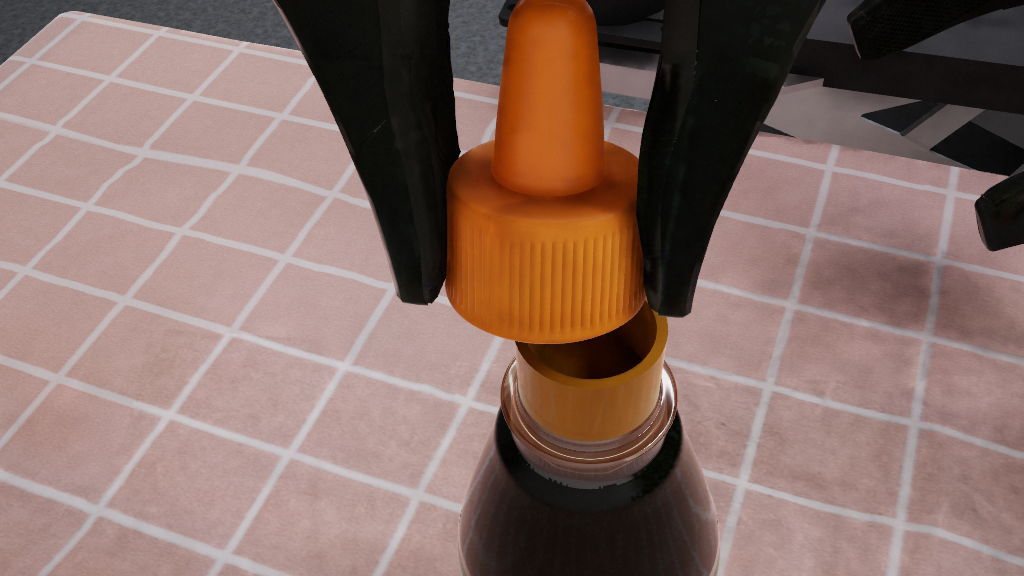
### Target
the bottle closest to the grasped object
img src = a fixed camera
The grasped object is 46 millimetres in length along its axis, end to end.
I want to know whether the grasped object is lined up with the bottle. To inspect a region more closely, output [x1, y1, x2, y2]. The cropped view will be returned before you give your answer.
[240, 0, 800, 560]
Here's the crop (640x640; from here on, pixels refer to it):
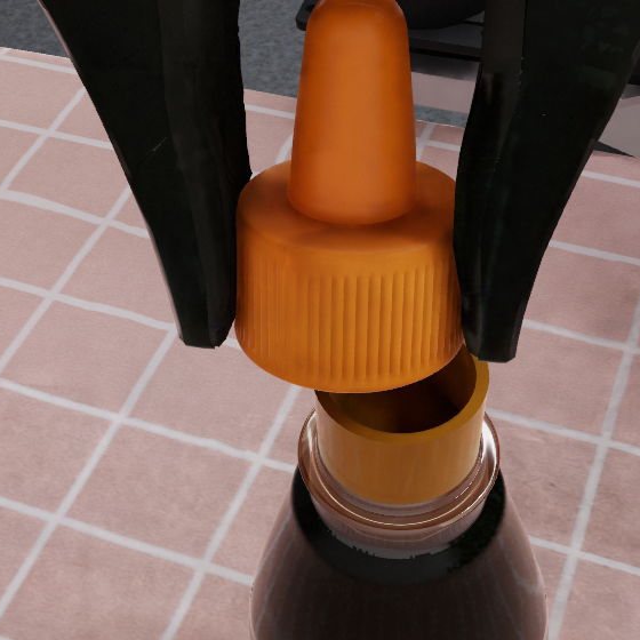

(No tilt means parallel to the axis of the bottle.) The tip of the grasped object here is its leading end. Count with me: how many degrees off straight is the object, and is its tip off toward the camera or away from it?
14.2 degrees, toward the camera.

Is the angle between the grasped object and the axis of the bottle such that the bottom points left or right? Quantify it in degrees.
1.8° left

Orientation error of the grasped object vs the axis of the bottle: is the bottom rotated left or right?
left

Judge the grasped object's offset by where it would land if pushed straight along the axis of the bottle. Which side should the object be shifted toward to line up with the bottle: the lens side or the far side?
the far side

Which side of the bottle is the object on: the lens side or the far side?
the lens side
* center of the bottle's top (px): (400, 372)
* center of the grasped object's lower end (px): (349, 326)
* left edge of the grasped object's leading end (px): (235, 324)
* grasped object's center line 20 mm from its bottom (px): (351, 194)
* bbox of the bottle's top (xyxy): [311, 308, 489, 444]
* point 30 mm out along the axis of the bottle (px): (402, 216)
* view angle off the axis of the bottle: 40.1°
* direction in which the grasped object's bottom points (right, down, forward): [0.01, 0.83, 0.55]
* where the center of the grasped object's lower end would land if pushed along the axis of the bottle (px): (351, 378)
